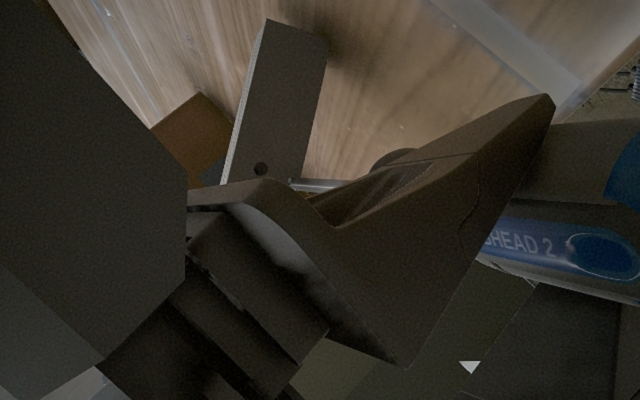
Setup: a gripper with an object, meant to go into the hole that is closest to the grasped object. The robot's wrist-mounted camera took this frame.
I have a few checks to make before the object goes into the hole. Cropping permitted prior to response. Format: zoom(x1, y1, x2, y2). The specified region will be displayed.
zoom(220, 130, 330, 240)
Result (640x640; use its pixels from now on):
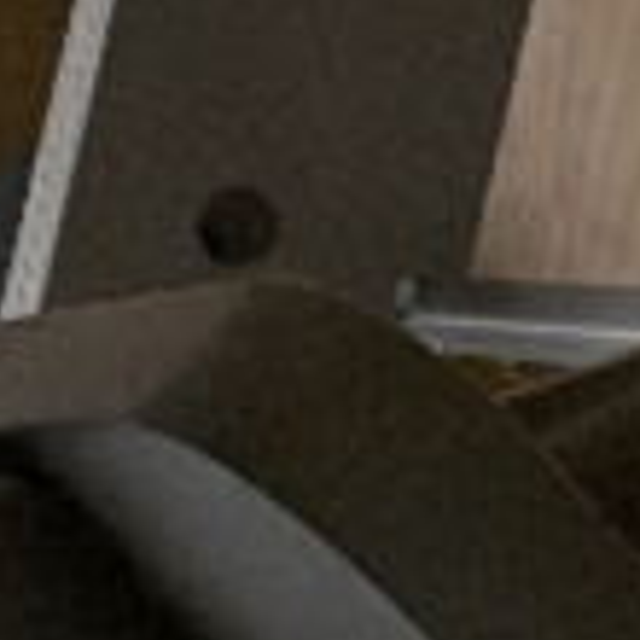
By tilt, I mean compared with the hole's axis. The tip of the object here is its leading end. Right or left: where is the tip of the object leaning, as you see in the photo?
left
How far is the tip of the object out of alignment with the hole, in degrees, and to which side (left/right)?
7 degrees, left
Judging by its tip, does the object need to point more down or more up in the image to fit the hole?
down
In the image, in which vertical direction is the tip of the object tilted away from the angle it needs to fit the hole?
Up
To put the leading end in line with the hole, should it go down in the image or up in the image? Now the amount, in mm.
7.0 mm up
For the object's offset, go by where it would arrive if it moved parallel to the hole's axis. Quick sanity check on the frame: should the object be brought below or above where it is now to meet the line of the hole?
Above
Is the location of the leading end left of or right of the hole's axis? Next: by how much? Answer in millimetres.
12.5 mm right
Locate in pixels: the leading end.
(398, 310)
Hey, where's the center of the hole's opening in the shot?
(238, 227)
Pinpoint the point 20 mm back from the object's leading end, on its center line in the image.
(483, 317)
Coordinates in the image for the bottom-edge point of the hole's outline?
(238, 270)
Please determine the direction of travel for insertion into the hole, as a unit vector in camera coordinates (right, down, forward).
[-0.26, 0.04, 0.96]
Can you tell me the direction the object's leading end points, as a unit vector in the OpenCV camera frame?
[-0.38, -0.05, 0.92]
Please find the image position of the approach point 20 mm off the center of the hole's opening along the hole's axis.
(281, 204)
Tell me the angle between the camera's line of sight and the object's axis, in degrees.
19
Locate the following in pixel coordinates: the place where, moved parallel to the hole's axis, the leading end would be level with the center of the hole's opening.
(385, 314)
